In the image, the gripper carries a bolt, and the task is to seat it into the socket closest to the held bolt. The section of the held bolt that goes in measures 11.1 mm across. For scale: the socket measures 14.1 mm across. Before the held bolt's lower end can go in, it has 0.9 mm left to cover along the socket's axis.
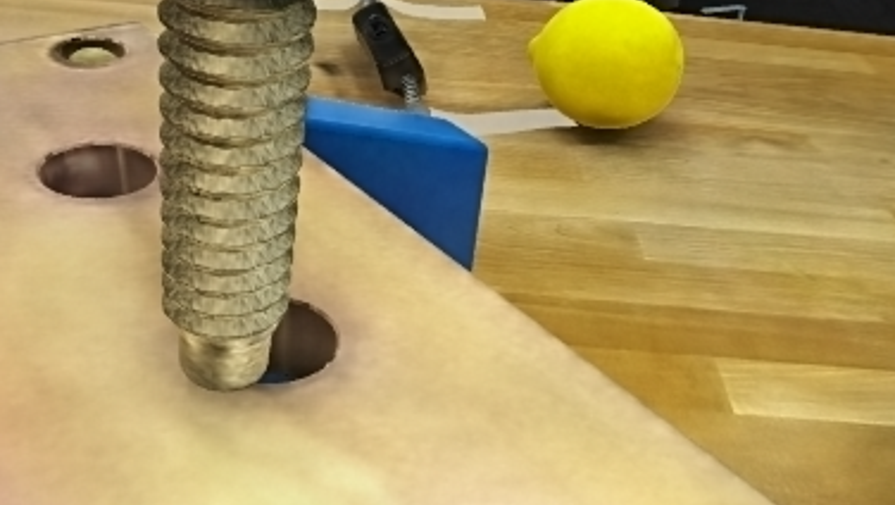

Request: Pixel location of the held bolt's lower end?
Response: (223, 365)

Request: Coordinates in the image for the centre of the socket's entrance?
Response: (268, 337)

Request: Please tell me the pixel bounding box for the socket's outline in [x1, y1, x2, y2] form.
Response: [197, 298, 337, 381]

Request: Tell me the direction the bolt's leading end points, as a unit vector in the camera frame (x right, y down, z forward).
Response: [-0.18, 0.71, 0.68]

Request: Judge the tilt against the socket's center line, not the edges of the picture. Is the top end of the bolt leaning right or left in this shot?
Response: Right.

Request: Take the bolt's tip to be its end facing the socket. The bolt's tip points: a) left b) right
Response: a

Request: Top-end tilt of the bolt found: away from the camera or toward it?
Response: The top end is tilted 3.4° toward the camera.

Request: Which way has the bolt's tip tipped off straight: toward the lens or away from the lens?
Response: Away from the lens, by 3.4°.

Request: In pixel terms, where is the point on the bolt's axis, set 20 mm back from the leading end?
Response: (230, 188)

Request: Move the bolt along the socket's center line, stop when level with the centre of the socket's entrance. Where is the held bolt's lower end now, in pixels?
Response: (223, 372)

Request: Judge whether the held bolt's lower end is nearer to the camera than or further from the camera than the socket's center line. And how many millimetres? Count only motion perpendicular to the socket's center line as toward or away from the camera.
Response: 5.4 mm nearer

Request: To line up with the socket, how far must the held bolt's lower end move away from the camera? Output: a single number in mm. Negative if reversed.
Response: 5.4

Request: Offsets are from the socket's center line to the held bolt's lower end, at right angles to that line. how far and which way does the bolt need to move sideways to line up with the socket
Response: 4.5 mm right

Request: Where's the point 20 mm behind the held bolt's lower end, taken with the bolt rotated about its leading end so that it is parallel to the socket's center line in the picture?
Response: (212, 180)
